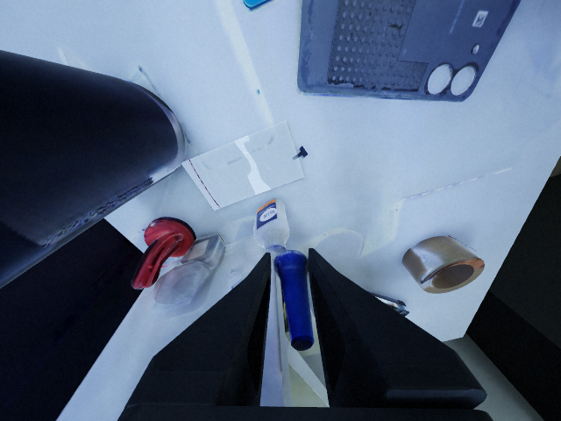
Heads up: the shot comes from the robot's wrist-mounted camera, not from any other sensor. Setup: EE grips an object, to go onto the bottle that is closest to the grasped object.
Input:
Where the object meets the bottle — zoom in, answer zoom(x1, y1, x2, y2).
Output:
zoom(160, 181, 400, 421)
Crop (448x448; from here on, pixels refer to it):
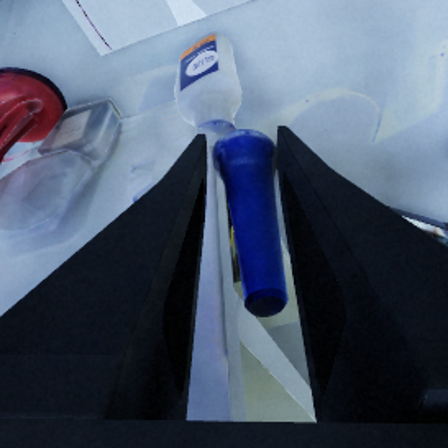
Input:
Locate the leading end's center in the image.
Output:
(243,152)
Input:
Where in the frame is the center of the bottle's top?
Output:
(216,133)
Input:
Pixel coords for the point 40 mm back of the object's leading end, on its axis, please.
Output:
(262,267)
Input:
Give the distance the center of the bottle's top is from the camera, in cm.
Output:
14.5 cm
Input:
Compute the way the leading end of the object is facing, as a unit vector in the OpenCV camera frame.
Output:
[-0.05, -0.42, 0.91]
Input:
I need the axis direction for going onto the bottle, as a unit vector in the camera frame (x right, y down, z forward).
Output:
[-0.08, -0.52, 0.85]
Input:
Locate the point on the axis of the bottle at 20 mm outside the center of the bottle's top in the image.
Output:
(218,170)
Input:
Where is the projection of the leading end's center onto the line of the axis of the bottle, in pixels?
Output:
(219,181)
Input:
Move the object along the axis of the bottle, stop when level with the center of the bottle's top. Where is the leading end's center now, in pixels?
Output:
(236,105)
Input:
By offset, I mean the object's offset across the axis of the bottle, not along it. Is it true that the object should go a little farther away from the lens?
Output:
Yes
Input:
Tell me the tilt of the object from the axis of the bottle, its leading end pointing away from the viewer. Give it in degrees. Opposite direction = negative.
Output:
7
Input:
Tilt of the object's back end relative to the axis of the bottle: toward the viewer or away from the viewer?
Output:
toward
